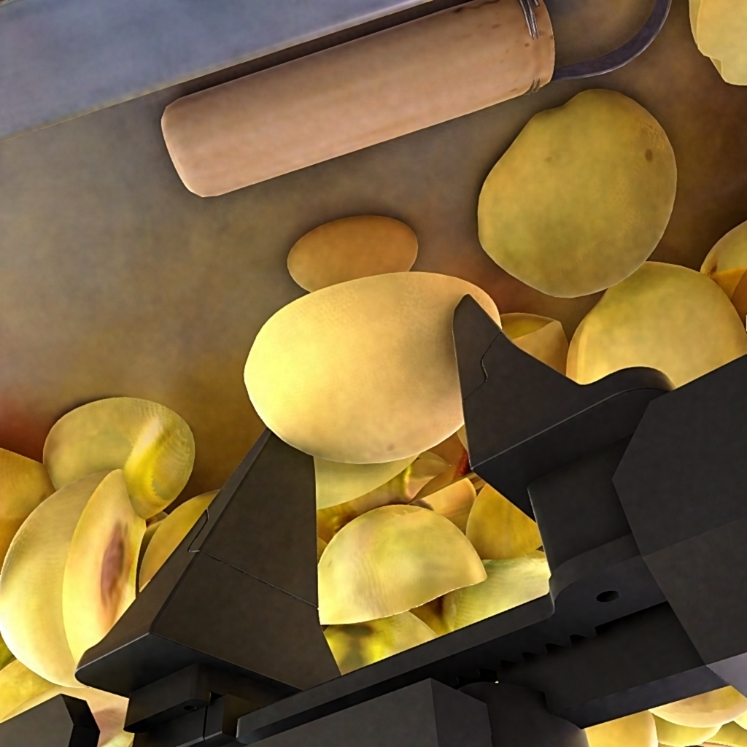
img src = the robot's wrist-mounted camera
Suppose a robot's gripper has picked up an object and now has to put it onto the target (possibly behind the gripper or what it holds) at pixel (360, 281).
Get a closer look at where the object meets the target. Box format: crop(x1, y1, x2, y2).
crop(150, 180, 510, 540)
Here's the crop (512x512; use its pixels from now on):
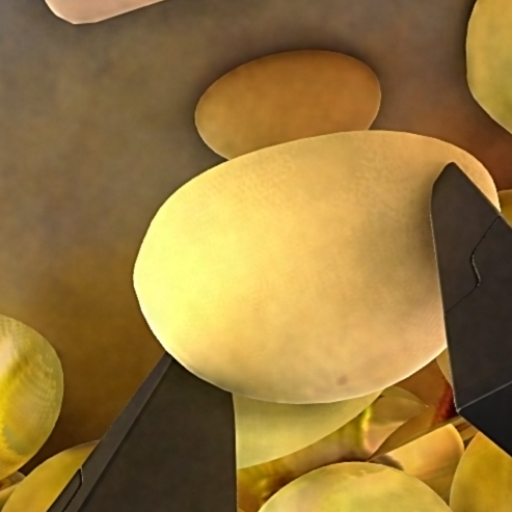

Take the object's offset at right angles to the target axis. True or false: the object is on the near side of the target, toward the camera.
True

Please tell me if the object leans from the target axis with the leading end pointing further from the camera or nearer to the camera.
nearer

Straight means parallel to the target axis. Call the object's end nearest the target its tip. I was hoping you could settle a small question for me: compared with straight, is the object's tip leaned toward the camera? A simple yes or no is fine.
Yes

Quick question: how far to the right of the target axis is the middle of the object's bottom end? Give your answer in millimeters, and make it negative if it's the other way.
-2.3

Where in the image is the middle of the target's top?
(298, 143)

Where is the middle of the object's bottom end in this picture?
(317, 247)

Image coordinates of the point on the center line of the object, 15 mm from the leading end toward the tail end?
(335, 311)

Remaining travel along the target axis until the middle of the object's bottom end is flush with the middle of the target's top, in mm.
32.4 mm

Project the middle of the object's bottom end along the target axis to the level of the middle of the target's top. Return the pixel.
(286, 139)

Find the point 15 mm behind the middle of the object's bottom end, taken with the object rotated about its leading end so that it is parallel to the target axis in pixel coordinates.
(334, 306)
